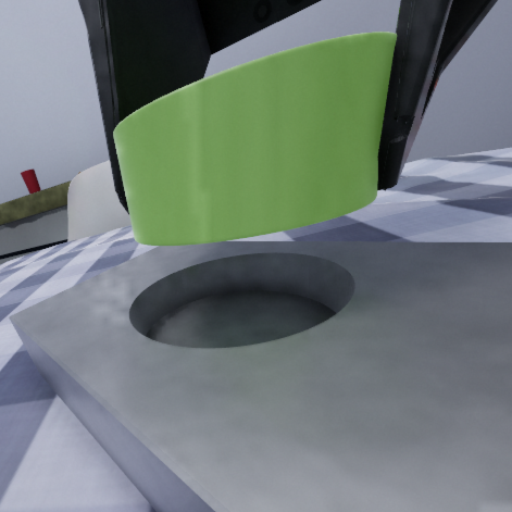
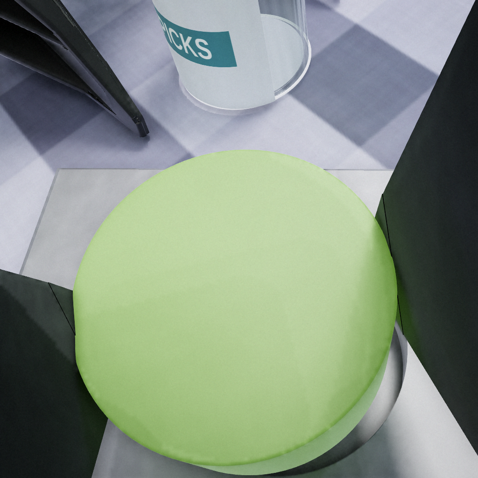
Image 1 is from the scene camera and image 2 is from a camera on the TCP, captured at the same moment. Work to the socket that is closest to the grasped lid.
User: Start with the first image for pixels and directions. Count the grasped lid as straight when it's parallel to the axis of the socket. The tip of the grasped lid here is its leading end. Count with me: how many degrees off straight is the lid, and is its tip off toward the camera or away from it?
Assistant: 3 degrees, toward the camera.

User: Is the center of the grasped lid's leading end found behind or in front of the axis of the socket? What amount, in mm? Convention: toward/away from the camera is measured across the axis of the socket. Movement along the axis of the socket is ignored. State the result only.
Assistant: behind, 2 mm

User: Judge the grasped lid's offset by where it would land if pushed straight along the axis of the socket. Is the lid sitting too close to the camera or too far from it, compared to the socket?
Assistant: Too far

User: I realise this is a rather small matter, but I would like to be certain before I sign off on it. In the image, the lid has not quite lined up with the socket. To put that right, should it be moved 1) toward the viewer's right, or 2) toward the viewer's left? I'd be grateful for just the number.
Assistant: 2
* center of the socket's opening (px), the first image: (226, 289)
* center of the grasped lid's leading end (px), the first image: (238, 216)
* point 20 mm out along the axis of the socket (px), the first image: (217, 209)
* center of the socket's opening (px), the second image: (275, 339)
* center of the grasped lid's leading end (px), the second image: (249, 328)
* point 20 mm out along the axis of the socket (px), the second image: (262, 302)
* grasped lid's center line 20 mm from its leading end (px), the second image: (227, 290)
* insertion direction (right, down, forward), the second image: [0.18, 0.49, 0.85]
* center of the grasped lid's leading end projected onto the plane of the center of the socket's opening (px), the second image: (262, 357)
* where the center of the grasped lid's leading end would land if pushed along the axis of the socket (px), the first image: (244, 284)

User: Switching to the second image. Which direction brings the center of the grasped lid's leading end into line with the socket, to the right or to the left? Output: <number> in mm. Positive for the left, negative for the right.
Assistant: -4
